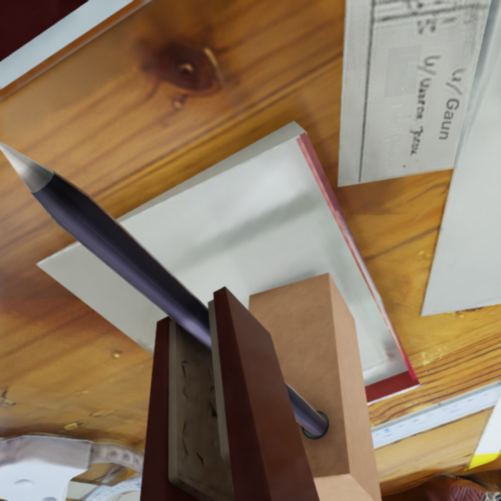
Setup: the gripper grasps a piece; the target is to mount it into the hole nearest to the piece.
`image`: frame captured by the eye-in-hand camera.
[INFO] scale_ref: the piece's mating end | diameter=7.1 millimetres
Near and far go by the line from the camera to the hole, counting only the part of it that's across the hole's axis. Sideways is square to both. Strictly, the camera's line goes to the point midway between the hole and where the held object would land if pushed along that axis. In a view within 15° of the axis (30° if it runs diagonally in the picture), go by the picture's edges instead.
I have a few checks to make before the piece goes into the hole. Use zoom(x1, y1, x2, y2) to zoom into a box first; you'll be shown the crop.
zoom(270, 360, 370, 460)
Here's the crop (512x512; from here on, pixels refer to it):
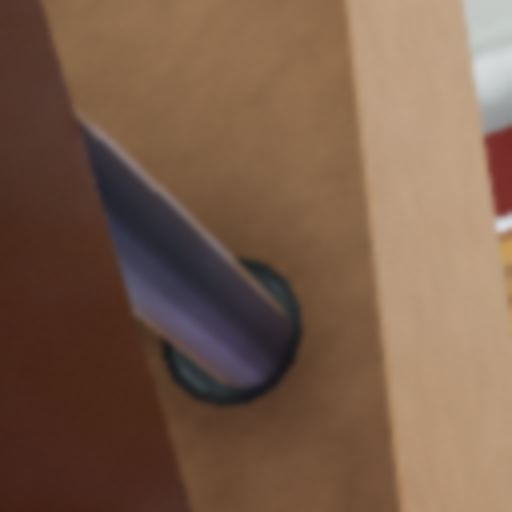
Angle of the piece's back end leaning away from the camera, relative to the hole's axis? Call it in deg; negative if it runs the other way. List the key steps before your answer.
Leading end at x=251, y=344
20 mm back along its center line: x=124, y=231
If it were straight, that would be at x=139, y=215
The difference has a component of 1.1 px towards the camera
At about 13.84 px/mm, that's 1.1 / 13.84 = 0.1 mm
Its back end leans asin(0.1 / 20) = 0° that way
Final answer: 0
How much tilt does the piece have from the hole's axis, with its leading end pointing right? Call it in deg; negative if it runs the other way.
4
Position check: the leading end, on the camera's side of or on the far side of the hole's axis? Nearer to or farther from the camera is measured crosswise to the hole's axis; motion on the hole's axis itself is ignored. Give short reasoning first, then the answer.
Leading end at x=251, y=344, hole at x=230, y=330
Gap along the axis ≈ 0.6 mm
Pushed straight in, it lands at x=255, y=348
Its miss has a component of 29.7 px towards the camera
Scale that way ≈ 13.44 px/mm
Offset = 29.7 / 13.44 = 2.2 mm
Final answer: camera's side
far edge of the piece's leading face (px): x=222, y=311
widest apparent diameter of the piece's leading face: 100 px
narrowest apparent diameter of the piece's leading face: 87 px
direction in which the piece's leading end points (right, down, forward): [0.50, 0.61, 0.62]
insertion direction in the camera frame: [0.45, 0.65, 0.61]
